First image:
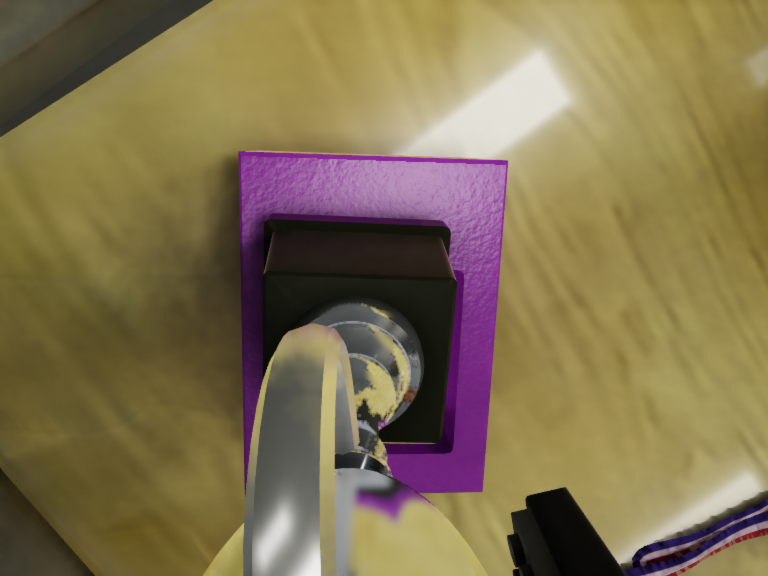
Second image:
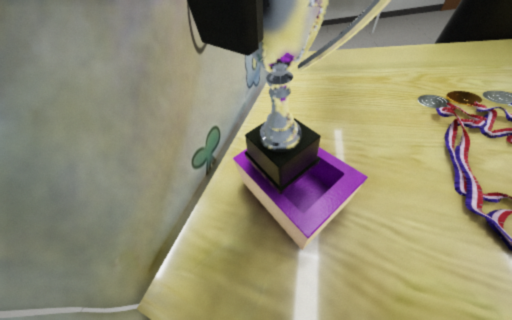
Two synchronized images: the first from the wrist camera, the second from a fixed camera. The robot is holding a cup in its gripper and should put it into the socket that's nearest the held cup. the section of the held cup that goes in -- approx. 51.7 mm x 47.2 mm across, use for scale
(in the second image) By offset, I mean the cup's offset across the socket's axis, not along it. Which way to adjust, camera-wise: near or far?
Near.
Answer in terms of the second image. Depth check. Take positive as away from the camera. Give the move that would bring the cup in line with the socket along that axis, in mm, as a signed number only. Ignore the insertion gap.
-8.8
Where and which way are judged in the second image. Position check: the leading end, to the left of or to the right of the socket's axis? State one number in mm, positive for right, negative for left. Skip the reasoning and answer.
-16.9
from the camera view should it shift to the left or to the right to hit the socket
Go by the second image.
to the right
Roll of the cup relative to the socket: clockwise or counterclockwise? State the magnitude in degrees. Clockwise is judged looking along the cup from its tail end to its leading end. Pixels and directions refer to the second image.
1.0 degrees clockwise
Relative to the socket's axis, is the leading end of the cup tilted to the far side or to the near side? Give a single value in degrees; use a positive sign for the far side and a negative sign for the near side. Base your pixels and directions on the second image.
4.4
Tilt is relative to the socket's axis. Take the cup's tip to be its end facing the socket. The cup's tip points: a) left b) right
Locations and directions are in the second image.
a
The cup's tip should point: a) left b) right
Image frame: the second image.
b
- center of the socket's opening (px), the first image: (369, 364)
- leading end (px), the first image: (353, 309)
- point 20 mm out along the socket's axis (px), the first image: (374, 391)
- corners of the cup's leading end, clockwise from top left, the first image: (267, 212), (446, 220), (430, 394), (267, 391)
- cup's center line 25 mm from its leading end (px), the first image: (356, 345)
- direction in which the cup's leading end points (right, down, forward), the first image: [-0.07, -0.31, 0.95]
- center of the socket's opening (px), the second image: (298, 171)
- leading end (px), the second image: (280, 159)
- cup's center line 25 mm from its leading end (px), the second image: (281, 143)
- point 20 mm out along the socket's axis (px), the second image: (300, 158)
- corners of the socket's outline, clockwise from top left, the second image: (257, 169), (295, 141), (345, 173), (303, 214)
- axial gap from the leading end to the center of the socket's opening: 5.4 mm
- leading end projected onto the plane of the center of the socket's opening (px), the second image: (280, 163)
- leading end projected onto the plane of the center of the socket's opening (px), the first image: (353, 304)
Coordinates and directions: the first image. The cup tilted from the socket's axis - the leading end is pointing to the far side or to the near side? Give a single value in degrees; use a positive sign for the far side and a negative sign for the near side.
-5.1
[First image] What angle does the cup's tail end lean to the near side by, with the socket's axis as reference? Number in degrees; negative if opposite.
-5.1
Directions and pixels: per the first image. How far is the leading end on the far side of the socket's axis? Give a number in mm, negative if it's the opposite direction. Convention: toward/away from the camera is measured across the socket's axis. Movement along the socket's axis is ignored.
-19.0
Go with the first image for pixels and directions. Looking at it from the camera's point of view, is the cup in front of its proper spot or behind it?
front
